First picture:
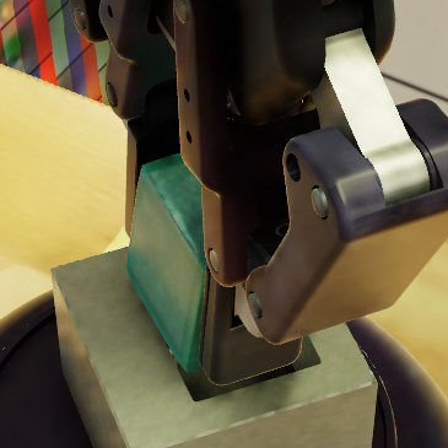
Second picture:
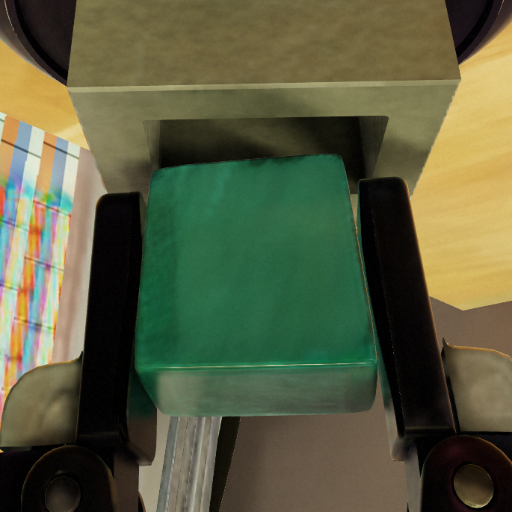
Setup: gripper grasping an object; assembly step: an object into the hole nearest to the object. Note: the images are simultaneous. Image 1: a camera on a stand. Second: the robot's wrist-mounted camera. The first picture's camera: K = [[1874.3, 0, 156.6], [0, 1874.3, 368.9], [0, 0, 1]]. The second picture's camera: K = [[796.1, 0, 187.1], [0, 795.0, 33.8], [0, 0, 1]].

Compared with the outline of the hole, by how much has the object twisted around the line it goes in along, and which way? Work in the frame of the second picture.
Anticlockwise, 5.5°.
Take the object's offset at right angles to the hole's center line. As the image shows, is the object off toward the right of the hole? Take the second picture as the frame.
No
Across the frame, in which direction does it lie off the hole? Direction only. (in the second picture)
left
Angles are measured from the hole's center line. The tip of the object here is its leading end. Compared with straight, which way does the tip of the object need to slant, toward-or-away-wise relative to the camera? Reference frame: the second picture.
Toward the camera
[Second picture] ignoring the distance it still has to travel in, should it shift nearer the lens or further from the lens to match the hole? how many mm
nearer the lens, 5 mm
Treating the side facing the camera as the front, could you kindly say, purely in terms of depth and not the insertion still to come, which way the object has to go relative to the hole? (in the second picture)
Toward the front
